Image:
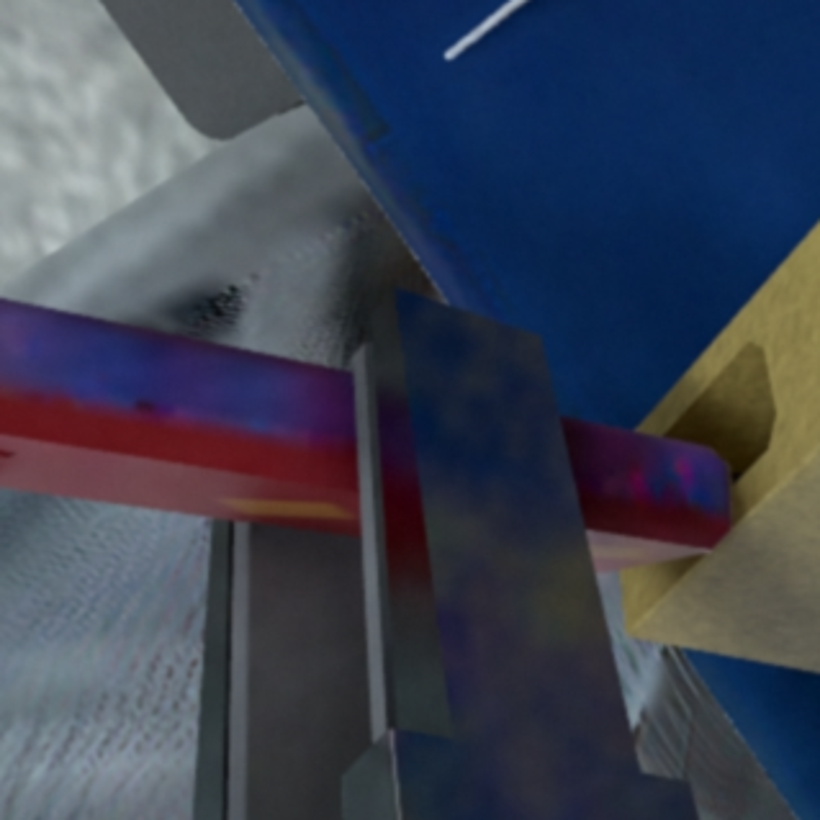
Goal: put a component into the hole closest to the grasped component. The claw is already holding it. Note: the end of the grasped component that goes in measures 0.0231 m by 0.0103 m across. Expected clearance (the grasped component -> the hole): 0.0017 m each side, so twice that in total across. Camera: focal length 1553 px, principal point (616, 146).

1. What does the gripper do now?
Tilt the component's back end 10.8° away from the camera, pivoting on its leading end. Roll it 20.5° counterclockwise, as seen from its back end. Shift the component 7.4 mm up in the image. Then push it straight in.

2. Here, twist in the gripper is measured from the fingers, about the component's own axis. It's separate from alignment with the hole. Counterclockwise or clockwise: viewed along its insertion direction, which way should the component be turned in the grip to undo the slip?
It should be turned counterclockwise in the grip.

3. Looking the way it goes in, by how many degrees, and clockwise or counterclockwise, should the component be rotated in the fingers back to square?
It should be rotated 25.5° counterclockwise back to square.

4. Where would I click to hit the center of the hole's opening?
(704, 450)

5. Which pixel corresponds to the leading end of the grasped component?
(670, 515)

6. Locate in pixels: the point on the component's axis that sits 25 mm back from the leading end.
(472, 480)

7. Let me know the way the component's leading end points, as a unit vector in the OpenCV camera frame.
[0.79, 0.27, 0.55]

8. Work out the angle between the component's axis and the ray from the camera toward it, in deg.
51.2

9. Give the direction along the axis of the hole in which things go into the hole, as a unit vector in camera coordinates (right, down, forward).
[0.88, 0.29, 0.39]

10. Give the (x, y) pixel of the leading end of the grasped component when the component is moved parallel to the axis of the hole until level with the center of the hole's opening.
(689, 519)

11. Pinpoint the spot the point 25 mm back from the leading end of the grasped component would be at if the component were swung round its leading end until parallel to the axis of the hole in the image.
(454, 466)
